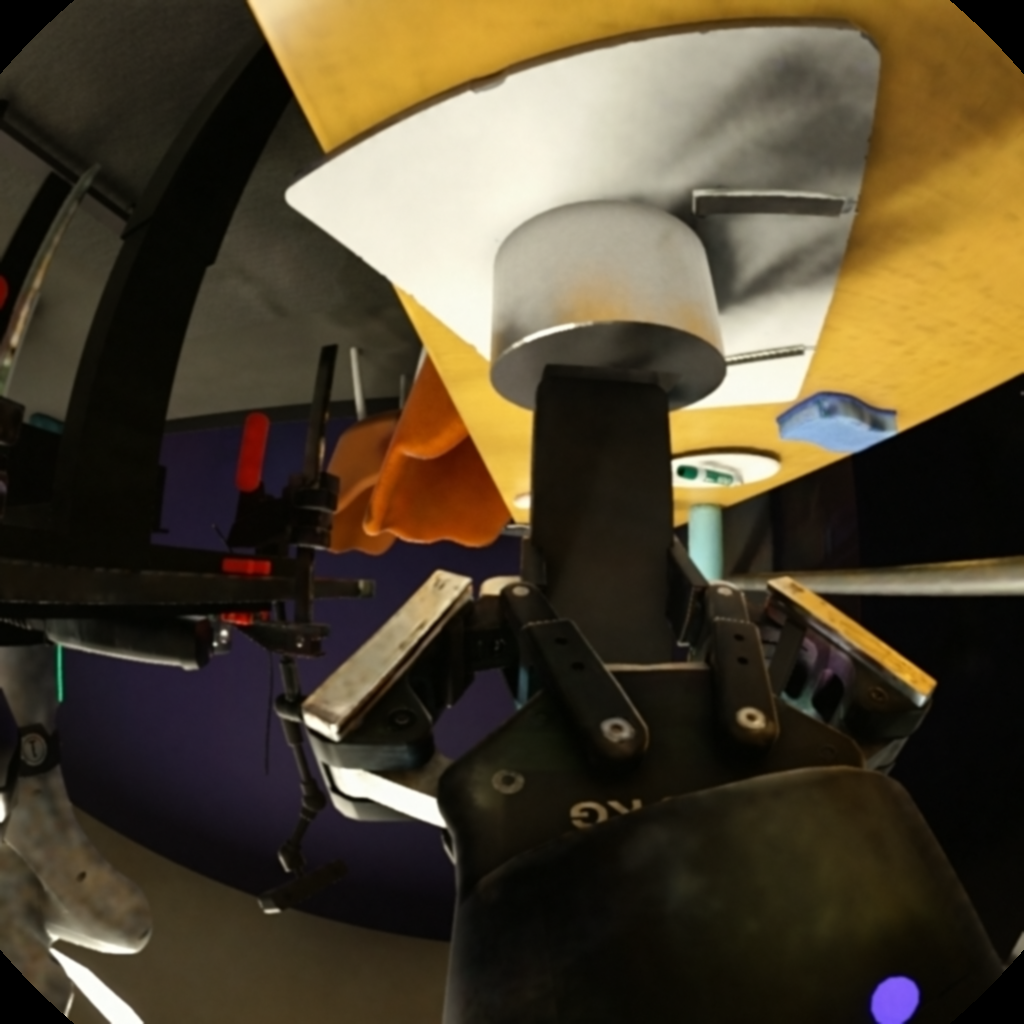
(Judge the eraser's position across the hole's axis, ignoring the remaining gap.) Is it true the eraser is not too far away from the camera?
No

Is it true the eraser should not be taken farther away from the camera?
Yes

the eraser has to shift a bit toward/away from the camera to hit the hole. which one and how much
toward, 3.9 mm

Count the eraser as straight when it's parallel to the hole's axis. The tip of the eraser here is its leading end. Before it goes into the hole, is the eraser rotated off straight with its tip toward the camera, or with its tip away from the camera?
It's rotated with its tip away from the camera.

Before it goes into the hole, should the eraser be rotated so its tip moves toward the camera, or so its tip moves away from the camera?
It should be rotated so its tip moves toward the camera.

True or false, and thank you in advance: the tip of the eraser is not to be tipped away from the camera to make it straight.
True

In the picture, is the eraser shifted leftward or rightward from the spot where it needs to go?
It's shifted leftward.

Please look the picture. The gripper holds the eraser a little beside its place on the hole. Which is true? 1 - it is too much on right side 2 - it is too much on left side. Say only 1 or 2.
2

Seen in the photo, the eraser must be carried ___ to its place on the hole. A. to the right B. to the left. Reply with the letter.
A
